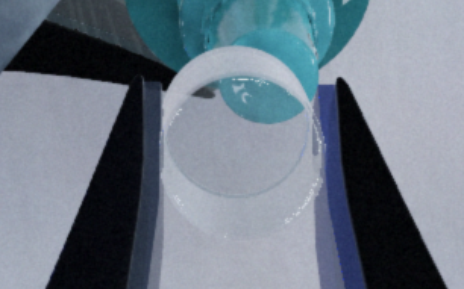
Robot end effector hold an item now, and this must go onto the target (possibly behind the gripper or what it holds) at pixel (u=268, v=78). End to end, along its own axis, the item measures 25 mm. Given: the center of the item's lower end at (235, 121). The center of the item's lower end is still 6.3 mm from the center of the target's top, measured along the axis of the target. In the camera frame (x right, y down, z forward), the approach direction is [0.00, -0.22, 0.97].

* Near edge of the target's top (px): (262, 30)
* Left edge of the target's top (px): (217, 85)
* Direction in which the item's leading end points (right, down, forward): [0.01, 0.06, 1.00]
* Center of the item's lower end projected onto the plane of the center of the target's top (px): (233, 101)
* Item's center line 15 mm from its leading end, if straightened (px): (240, 175)
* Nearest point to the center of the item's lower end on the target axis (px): (272, 97)

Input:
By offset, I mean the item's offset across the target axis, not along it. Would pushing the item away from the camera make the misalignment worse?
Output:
Yes

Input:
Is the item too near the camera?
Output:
No

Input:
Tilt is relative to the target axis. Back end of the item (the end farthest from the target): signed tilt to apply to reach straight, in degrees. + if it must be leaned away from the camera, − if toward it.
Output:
17°

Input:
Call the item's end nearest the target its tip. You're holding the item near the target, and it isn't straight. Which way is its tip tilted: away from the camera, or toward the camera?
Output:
away
